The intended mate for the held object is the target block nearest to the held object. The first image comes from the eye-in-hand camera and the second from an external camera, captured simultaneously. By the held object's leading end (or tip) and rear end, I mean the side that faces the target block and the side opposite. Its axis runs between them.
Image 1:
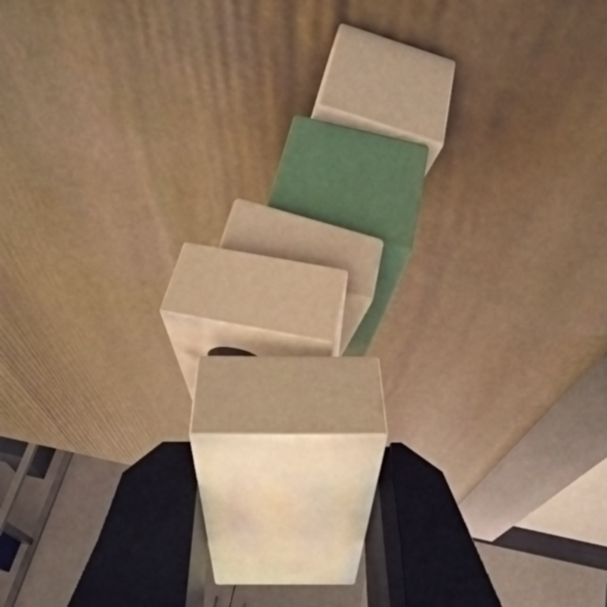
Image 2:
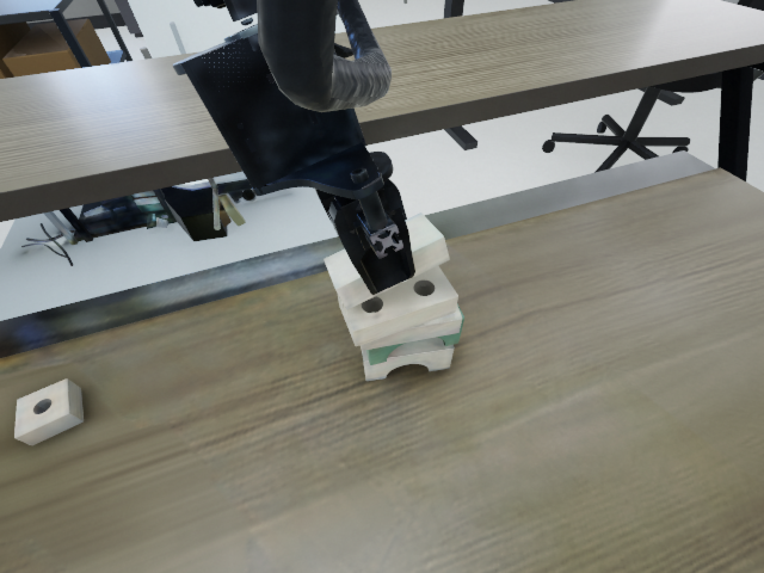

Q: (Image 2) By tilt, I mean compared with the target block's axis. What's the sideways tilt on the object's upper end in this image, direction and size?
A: Left, 16°
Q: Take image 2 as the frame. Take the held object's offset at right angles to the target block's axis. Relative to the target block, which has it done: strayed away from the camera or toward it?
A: away
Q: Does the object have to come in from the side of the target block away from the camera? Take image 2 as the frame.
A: Yes
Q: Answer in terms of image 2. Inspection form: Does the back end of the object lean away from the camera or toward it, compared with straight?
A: The back end leans 7° away from the camera.
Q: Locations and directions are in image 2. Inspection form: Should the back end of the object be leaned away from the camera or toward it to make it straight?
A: The back end should be leaned 7° toward the camera.
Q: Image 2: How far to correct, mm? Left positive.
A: -4 mm
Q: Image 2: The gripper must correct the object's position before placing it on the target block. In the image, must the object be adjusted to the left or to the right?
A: To the right
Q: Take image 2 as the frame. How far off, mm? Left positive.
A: 4 mm
